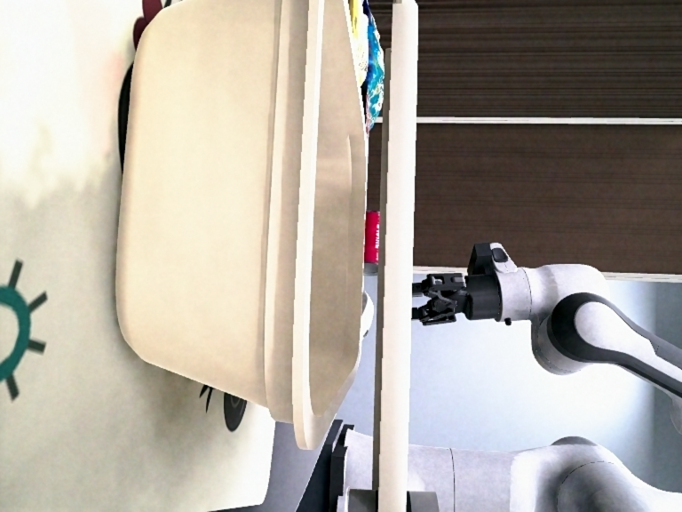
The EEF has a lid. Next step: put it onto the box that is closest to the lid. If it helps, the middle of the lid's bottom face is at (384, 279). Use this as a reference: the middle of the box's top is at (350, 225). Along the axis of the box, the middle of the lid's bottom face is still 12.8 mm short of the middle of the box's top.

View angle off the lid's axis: 89°
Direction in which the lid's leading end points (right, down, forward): [-0.99, -0.03, 0.10]
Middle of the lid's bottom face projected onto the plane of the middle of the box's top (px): (348, 278)
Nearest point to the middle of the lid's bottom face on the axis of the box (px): (386, 226)
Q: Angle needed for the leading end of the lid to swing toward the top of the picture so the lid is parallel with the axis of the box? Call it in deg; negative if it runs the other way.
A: 0
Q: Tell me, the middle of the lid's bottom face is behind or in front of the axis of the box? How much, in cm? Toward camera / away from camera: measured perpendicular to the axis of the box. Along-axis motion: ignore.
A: Unclear from this view: probably between 0.90 cm in front and 0.70 cm behind. I'd look again from closer, or from another side.
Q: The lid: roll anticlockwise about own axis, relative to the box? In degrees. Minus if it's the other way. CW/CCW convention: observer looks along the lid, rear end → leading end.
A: +2
